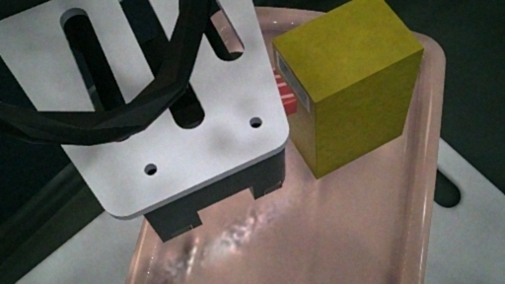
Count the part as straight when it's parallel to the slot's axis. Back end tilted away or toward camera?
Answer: toward
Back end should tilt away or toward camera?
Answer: away
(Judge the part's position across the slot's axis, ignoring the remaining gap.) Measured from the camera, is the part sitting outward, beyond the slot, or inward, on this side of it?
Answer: Inward
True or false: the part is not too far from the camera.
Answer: True
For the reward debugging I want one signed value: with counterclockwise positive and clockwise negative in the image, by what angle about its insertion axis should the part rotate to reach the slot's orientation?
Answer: -9°
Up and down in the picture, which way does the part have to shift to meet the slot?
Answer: Up
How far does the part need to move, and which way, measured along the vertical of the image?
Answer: 1.5 mm toward the top
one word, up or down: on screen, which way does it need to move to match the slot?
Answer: up
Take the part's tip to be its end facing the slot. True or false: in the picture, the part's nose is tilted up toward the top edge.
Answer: False
